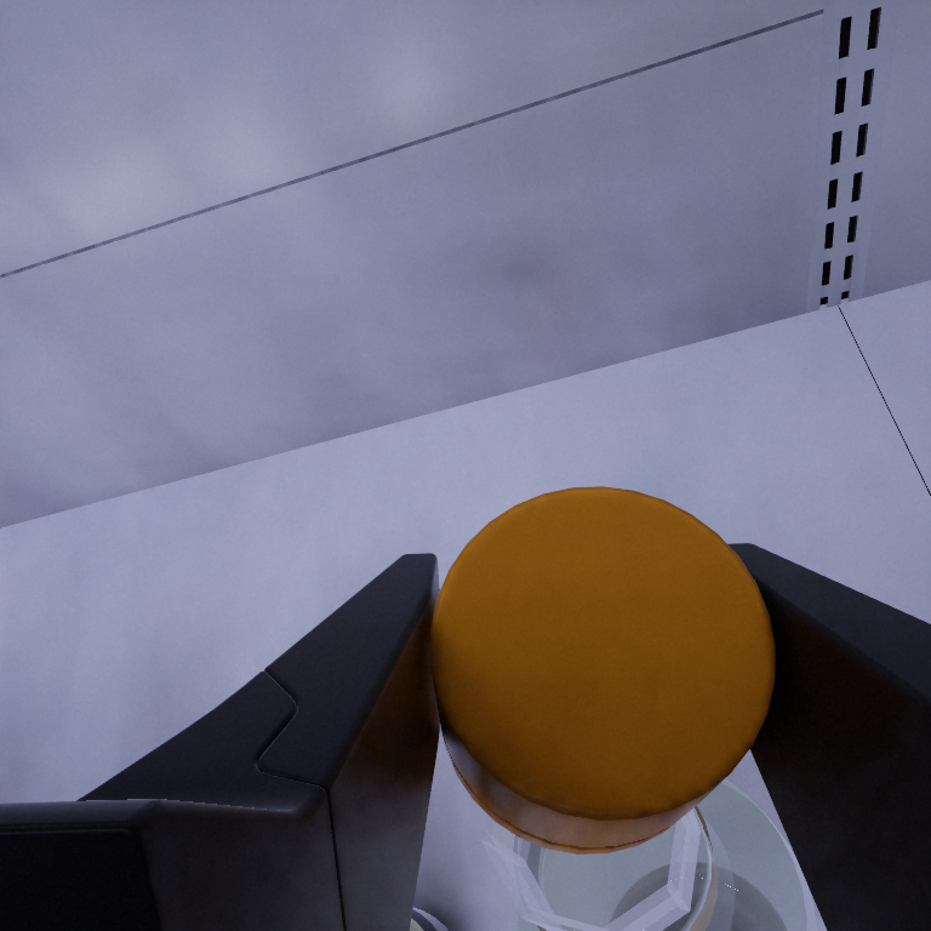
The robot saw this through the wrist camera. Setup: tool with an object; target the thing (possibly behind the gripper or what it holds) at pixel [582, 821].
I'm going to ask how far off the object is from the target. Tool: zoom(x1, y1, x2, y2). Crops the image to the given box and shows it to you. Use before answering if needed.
zoom(400, 420, 880, 900)
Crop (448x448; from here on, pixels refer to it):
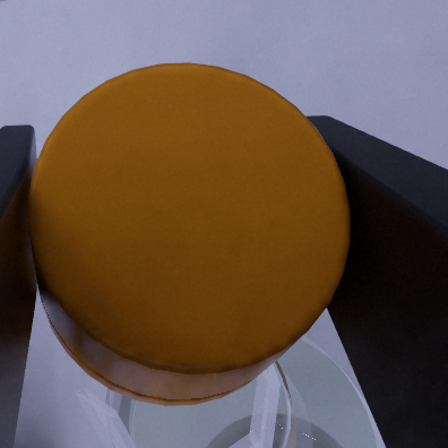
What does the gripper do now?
Swing the object's upper end 14.1° left and 4.1° up in the image, pivoting on its bottom. Shift the object 3.7 mm left and 9.6 mm down in the image. Then push it straight on.
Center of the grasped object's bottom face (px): (168, 264)
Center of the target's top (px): (170, 374)
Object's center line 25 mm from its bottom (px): (188, 205)
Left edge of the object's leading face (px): (36, 268)
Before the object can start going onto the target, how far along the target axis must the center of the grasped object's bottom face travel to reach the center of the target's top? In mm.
Hard to tell from nearly end-on: roughly 13 to 26 mm. A look from the side would help.
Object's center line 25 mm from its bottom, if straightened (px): (127, 192)
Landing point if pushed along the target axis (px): (190, 304)
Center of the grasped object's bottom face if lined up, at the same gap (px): (144, 344)
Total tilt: 14.7°
